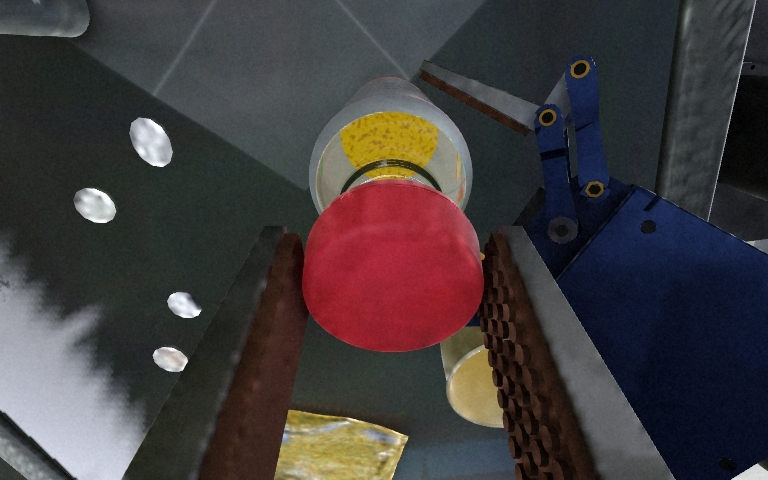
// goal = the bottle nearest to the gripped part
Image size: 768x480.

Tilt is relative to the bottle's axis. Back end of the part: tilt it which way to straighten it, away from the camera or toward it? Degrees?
Toward the camera, 9°
